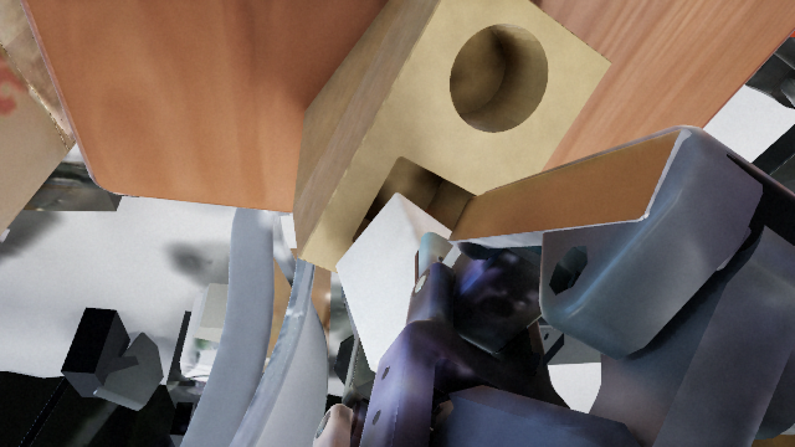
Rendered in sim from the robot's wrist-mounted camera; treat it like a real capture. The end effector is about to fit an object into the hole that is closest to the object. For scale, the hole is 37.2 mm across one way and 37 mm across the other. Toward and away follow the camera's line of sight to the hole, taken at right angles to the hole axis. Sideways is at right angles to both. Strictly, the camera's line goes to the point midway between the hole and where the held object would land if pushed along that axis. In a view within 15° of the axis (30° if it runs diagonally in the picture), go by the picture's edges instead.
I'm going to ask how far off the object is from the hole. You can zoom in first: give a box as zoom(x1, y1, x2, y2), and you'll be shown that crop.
zoom(290, 140, 550, 400)
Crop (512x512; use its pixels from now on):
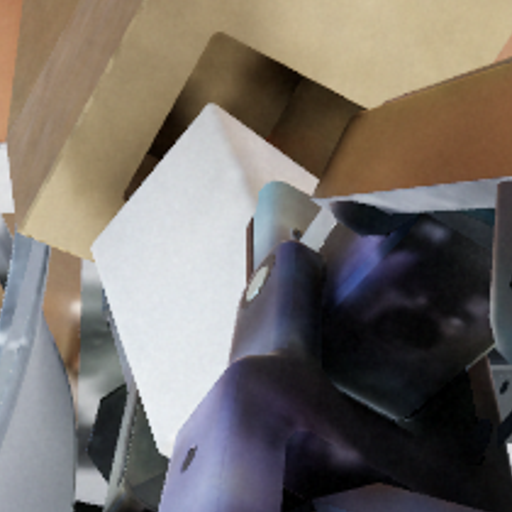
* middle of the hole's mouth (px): (249, 155)
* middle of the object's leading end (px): (221, 224)
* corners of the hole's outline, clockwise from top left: (216, 28), (375, 113), (278, 268), (118, 199)
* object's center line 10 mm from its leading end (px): (232, 251)
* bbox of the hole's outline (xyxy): [118, 28, 375, 268]
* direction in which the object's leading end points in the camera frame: [-0.18, -0.42, 0.89]
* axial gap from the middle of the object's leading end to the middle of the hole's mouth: 9 mm
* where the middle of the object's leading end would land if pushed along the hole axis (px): (210, 203)
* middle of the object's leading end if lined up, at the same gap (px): (262, 175)
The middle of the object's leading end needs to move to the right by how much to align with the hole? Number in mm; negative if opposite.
11
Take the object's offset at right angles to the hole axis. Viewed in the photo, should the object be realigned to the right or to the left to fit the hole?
Right
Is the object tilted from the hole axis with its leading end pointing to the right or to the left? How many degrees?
3.5 degrees right
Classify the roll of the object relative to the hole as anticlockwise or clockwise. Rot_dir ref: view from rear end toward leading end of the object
clockwise
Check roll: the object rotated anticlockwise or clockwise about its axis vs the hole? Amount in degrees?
9.2 degrees clockwise
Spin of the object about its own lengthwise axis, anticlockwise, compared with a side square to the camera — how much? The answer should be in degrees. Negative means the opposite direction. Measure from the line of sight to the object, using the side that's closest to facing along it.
31.0
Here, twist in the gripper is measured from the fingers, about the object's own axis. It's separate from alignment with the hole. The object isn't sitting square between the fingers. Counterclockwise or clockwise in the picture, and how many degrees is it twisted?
Clockwise, 7.8°
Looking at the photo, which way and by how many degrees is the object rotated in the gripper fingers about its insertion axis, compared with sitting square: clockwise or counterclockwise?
clockwise, 7.8°
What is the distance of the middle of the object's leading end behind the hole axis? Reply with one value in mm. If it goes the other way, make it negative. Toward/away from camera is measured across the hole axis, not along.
4
